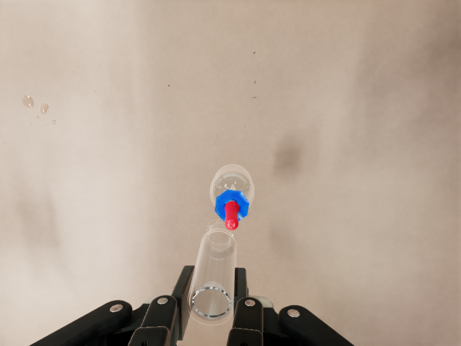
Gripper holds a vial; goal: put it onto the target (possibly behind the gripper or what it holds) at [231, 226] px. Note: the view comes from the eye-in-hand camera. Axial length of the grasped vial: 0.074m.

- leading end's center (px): [220, 230]
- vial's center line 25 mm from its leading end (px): [218, 249]
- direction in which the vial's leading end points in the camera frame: [0.03, -0.32, 0.95]
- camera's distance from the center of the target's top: 21.7 cm
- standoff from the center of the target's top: 16.0 mm
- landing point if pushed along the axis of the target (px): [221, 222]
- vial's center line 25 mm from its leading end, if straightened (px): [218, 247]
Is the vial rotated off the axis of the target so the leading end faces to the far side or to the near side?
near side
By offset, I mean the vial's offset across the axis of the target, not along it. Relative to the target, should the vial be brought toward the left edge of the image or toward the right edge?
It should be brought toward the right edge.
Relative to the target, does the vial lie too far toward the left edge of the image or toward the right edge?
It lies too far toward the left edge.
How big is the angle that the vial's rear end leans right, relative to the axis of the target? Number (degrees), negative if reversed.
0
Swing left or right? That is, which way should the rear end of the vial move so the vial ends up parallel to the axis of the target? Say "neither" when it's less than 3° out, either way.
neither
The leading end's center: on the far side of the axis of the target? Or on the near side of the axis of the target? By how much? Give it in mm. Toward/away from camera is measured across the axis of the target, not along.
2.7 mm to the near side
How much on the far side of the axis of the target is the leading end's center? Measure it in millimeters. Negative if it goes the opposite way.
-2.7
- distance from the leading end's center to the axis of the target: 9.7 mm
